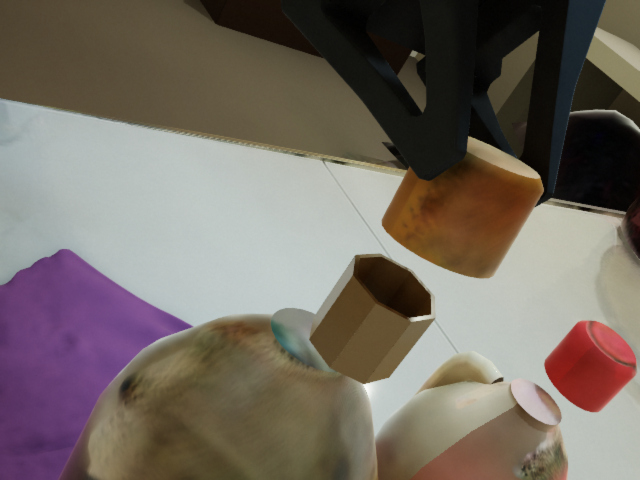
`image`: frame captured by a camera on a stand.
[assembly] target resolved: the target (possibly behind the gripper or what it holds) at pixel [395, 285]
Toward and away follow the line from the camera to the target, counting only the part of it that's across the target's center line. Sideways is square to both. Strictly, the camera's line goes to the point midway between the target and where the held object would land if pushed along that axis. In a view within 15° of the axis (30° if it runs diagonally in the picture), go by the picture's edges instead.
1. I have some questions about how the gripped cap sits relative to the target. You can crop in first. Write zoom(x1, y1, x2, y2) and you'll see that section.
zoom(260, 110, 550, 400)
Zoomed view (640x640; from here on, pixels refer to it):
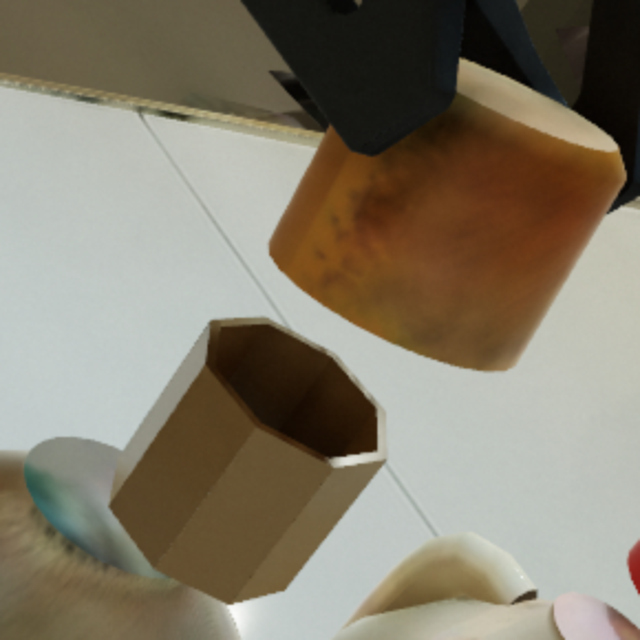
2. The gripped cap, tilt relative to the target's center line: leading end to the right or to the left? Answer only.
right
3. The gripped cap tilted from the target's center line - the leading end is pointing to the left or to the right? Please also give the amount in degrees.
right, 9 degrees
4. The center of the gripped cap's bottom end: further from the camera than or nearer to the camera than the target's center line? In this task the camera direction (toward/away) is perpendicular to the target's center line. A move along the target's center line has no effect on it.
further
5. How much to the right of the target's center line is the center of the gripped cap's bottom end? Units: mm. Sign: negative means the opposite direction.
3.0
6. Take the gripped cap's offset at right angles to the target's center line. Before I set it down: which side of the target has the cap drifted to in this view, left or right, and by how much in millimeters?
Right, 3.0 millimeters
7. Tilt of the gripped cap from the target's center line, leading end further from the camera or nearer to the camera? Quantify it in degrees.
nearer, 8 degrees
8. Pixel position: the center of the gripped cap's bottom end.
(392,299)
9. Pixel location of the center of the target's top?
(298,388)
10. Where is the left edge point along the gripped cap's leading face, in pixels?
(271,237)
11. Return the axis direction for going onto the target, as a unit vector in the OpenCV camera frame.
[-0.47, 0.74, 0.48]
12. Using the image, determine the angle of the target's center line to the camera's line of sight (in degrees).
62 degrees
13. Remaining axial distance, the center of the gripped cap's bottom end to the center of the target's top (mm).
16.9 mm
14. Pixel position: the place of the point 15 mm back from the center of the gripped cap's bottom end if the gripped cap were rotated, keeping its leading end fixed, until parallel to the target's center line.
(461,207)
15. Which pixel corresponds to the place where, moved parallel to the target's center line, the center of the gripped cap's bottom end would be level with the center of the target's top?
(321,396)
